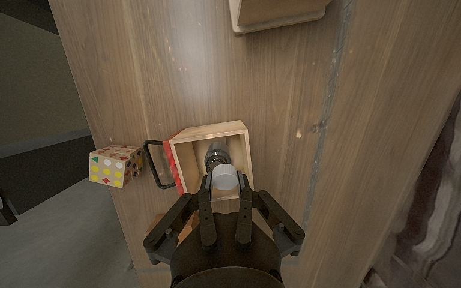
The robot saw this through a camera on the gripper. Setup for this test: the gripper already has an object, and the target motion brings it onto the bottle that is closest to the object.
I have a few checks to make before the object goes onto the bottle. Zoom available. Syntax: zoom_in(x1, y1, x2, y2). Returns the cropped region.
zoom_in(170, 130, 270, 230)
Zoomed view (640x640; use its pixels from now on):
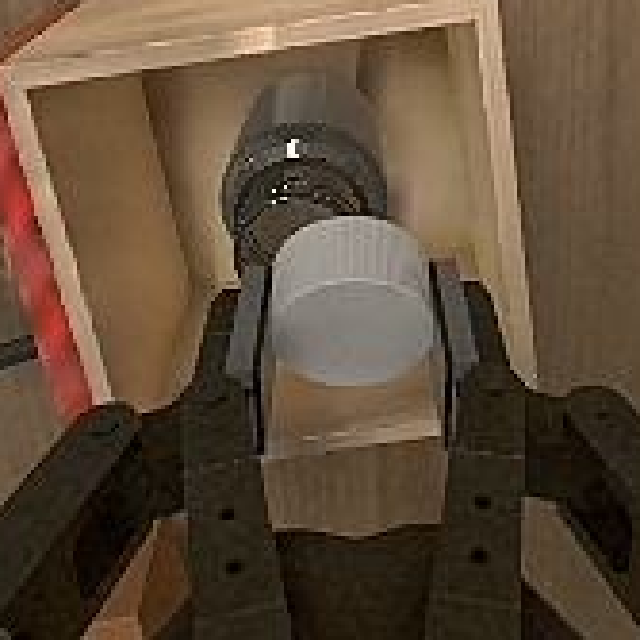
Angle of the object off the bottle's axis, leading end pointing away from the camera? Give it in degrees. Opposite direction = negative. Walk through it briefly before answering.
Leading end at [351, 271]
10 mm back along its center line: [352, 305]
If it were straight, that would be at [351, 294]
The difference has a component of 12.5 px further from the camera
At about 3.92 px/mm, that's 12.5 / 3.92 = 3.2 mm
Its tail end leans asin(3.2 / 10) = 19° that way, so its leading end points nearer to the camera
Answer: -19
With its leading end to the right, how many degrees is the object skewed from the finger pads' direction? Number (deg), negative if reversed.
0
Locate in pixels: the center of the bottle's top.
[299, 256]
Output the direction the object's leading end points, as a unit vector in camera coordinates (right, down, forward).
[-0.05, -0.60, 0.80]
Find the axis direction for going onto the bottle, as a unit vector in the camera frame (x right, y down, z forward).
[-0.04, -0.31, 0.95]
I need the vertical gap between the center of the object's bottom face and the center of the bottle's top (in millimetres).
7.3 mm
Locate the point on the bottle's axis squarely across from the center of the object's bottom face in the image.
[297, 271]
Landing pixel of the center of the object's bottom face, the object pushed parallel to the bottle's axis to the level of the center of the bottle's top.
[351, 256]
